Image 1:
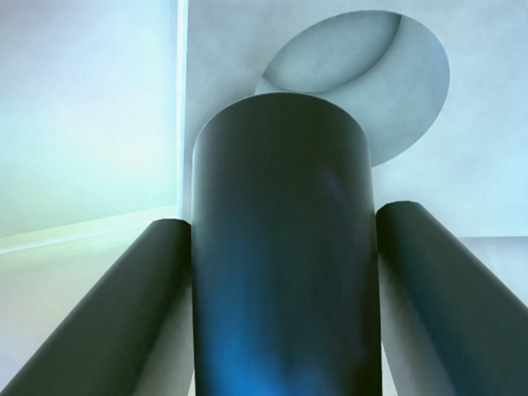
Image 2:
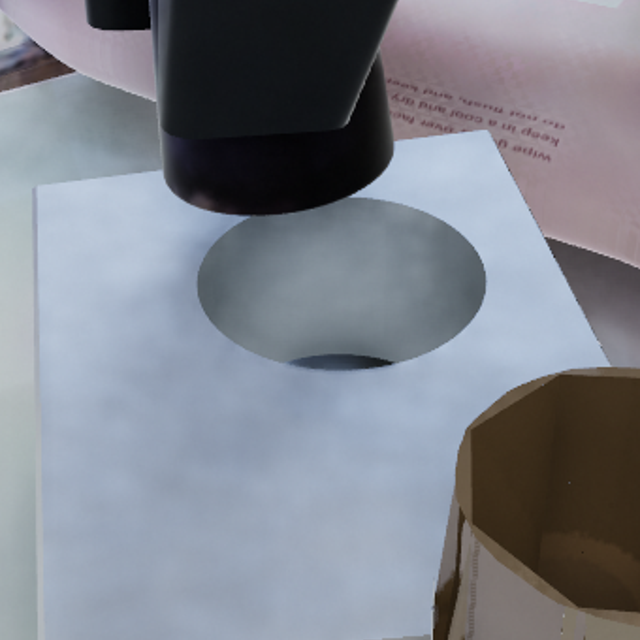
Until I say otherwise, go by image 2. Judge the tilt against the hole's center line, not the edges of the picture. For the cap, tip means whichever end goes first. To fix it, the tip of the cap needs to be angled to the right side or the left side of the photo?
It needs to be angled to the left side.
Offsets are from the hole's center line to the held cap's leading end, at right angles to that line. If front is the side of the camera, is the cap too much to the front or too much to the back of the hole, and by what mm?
Too much to the back, 9.6 mm.
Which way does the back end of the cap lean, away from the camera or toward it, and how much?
Away from the camera, 6 degrees.
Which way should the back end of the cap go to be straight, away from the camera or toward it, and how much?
Toward the camera, 6 degrees.
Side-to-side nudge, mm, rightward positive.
5.6 mm
